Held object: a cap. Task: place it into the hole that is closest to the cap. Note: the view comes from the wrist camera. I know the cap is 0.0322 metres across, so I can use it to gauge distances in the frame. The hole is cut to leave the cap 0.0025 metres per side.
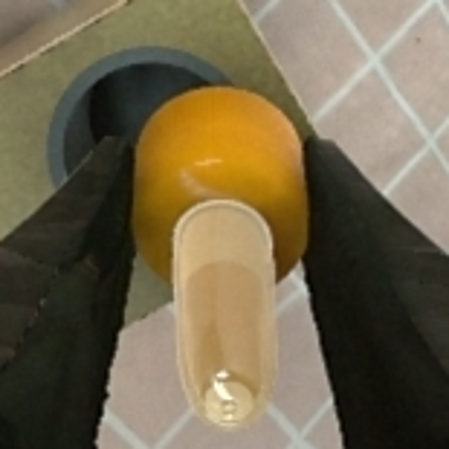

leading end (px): (218, 159)
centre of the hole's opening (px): (152, 151)
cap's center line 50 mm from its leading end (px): (232, 412)
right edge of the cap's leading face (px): (299, 168)
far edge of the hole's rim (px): (141, 238)
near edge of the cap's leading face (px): (230, 85)
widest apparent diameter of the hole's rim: 180 px
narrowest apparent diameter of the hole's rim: 175 px
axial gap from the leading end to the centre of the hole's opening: 6.5 mm
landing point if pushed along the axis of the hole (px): (218, 147)
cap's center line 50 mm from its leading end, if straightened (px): (222, 328)
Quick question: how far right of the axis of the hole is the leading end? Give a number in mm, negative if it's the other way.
13.4
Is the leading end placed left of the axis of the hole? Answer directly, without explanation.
no
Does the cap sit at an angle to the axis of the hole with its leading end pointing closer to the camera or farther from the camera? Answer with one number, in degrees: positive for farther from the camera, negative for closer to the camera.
-12
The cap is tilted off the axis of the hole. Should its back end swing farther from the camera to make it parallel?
no
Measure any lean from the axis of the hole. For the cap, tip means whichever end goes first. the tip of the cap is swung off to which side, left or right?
left
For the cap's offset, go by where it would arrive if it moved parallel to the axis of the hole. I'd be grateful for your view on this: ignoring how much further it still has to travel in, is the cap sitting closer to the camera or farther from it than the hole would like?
closer
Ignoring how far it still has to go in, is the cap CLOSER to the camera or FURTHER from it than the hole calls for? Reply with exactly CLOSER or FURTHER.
CLOSER
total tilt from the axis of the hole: 13°
